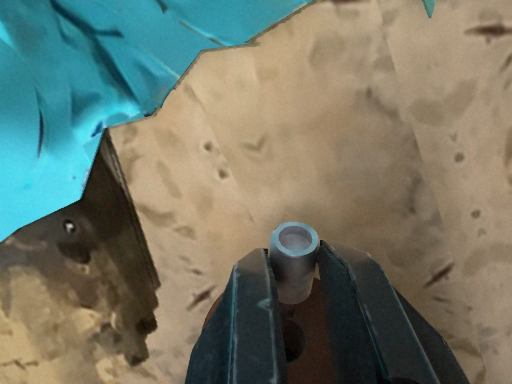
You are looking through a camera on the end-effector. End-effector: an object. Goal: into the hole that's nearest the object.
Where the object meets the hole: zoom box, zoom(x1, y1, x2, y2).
zoom(210, 184, 410, 384)
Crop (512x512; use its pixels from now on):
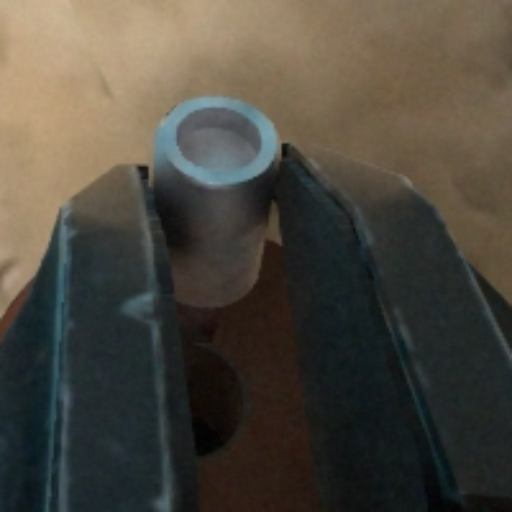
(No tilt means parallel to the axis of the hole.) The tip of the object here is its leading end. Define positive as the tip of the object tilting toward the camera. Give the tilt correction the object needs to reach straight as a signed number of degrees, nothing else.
-5
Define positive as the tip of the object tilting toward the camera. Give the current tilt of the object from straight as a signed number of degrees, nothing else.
5
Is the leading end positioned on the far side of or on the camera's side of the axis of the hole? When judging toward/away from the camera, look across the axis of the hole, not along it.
far side
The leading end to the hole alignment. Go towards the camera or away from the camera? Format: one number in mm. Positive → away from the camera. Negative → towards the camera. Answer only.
-4.1
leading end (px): (193, 340)
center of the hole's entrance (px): (185, 398)
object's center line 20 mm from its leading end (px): (206, 236)
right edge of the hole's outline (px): (244, 406)
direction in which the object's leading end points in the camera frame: [-0.02, 0.74, 0.67]
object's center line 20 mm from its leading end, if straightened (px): (203, 249)
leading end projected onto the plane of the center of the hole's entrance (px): (190, 365)
